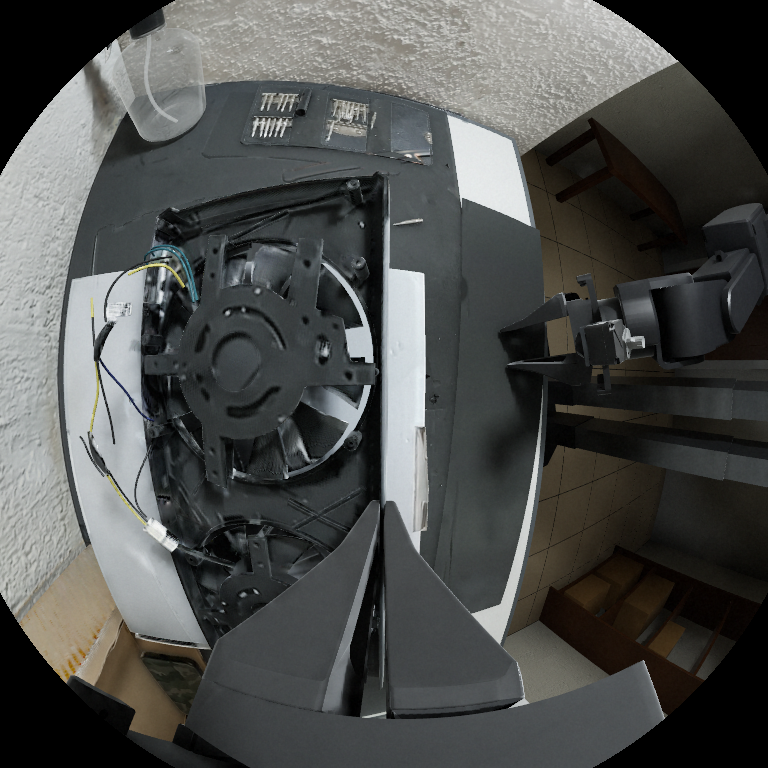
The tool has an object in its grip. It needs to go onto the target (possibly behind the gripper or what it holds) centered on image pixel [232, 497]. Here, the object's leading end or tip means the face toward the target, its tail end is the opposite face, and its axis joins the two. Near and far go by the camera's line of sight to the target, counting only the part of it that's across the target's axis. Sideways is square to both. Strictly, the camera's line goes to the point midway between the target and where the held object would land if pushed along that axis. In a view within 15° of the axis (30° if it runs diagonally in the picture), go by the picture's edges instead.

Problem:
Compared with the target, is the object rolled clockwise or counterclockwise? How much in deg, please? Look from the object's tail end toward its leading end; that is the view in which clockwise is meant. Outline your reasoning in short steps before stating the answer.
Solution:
Across its leading end, its midline runs from (265, 197) to (296, 665)
Matched to the target, that would run from (264, 197) to (297, 666)
So it's rolled about 0°
Answer: 0°
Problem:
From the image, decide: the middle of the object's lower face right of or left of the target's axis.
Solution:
Right
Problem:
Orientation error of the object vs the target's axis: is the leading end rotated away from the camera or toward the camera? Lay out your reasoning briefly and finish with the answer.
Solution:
Leading end at (259, 494)
30 mm back along its center line: (222, 528)
If it were straight, that would be at (251, 528)
The difference has a component of 13.4 px away from the camera
At about 2.53 px/mm, that's 13.4 / 2.53 = 5.3 mm
Its tail end leans asin(5.3 / 30) = 10° that way, so its leading end points toward the camera
Answer: Toward
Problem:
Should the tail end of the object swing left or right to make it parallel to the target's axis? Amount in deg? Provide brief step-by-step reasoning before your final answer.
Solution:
Leading end at (259, 494)
30 mm back along its center line: (222, 528)
If it were straight, that would be at (251, 528)
The difference has a component of 27.2 px left
At about 3.1 px/mm, that's 27.2 / 3.1 = 8.8 mm
Its tail end leans asin(8.8 / 30) = 17° that way, so its leading end points right
Answer: Right, 17°
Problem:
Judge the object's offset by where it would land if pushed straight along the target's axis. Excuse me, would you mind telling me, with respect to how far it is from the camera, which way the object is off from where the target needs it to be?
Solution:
Too near the camera
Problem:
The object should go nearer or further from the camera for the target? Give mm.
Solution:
Further, 17.7 mm.
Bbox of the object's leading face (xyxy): [172, 185, 389, 676]
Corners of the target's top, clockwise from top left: (71, 276), (430, 272), (419, 628), (130, 634)
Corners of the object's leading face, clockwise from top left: (172, 220), (389, 185), (384, 676), (221, 645)
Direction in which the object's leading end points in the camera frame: [0.05, -0.06, 1.00]
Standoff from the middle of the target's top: 23.7 mm
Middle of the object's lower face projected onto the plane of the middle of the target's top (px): (264, 476)
